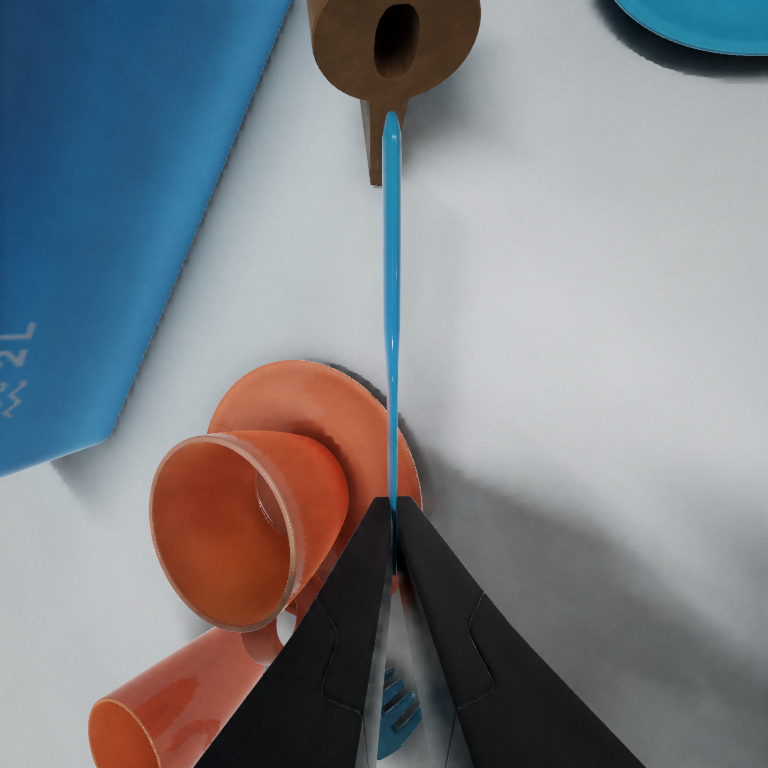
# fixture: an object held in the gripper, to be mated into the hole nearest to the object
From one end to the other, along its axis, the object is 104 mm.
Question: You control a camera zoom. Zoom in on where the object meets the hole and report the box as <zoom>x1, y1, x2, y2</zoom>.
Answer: <zoom>180, 0, 630, 450</zoom>
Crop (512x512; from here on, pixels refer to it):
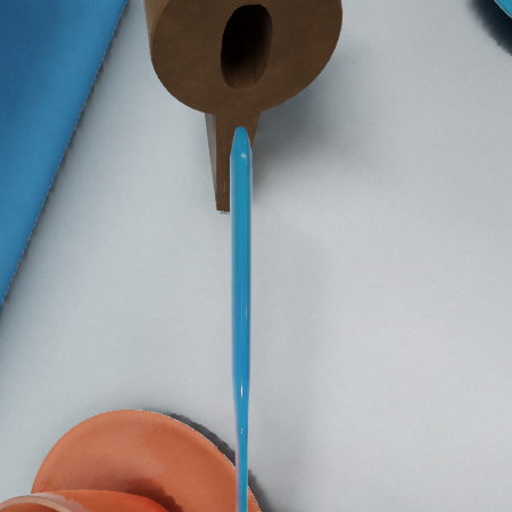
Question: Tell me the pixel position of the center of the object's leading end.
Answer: (240, 130)
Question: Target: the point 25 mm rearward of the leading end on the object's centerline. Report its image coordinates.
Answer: (240, 275)
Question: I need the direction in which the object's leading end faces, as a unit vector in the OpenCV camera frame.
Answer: [0.00, -0.98, -0.20]
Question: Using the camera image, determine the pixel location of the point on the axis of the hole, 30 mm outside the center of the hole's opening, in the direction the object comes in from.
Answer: (267, 227)
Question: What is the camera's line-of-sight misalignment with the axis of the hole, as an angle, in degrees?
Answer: 52
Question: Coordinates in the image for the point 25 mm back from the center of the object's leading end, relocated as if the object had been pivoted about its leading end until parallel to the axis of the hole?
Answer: (257, 269)
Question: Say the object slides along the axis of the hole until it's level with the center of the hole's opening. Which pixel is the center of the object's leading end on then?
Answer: (233, 72)
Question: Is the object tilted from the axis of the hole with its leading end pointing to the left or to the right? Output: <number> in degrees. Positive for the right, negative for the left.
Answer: 8
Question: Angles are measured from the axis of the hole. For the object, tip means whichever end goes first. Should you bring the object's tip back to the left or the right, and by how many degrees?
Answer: The left, 8°
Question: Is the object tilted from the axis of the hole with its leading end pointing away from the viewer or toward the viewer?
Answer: toward
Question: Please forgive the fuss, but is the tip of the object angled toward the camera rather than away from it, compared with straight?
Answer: Yes
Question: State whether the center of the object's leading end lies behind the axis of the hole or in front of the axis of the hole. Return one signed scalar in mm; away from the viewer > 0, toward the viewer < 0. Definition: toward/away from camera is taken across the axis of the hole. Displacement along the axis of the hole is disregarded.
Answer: 4.1
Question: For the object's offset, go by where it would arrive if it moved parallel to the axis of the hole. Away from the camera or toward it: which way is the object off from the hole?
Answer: away
